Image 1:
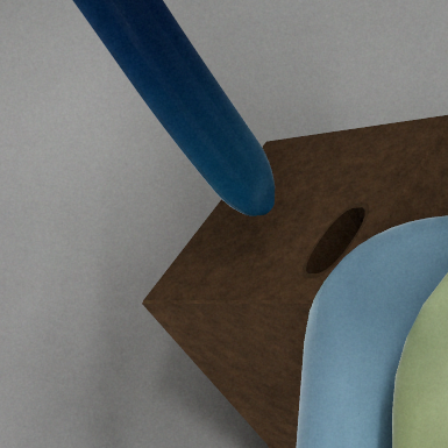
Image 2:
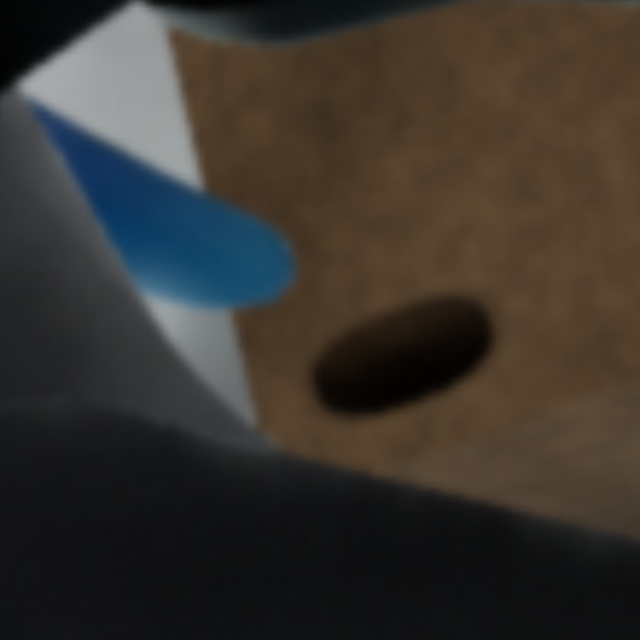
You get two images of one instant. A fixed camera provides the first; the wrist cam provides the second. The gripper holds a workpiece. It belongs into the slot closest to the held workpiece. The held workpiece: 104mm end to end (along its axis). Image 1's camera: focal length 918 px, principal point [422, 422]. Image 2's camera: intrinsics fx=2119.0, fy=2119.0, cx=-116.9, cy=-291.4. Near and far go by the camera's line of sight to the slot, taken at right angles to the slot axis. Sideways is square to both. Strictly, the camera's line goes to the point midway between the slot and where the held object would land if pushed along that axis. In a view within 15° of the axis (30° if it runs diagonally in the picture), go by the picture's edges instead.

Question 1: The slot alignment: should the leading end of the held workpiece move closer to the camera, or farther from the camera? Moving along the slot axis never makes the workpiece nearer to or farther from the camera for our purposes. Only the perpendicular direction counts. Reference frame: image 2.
closer

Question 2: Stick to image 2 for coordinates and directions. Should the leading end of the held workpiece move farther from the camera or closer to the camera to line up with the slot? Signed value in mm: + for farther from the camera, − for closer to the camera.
-6

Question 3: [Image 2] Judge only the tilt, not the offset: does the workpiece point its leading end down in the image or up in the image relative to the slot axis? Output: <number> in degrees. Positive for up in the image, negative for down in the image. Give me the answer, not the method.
0

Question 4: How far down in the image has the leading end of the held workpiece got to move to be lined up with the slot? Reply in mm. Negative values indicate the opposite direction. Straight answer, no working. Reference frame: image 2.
0
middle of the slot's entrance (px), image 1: [335, 239]
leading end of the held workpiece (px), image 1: [267, 208]
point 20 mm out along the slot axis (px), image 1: [271, 141]
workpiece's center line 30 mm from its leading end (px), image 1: [148, 41]
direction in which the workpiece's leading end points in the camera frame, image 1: [0.43, 0.61, 0.66]
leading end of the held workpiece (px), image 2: [267, 289]
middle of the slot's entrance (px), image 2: [401, 356]
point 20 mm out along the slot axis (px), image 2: [273, 293]
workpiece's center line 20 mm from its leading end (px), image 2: [124, 219]
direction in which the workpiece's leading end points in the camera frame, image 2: [0.64, 0.43, 0.64]
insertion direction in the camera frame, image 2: [0.63, 0.43, 0.65]
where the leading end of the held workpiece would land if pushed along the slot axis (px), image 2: [336, 323]
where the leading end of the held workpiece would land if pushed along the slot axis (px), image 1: [303, 260]
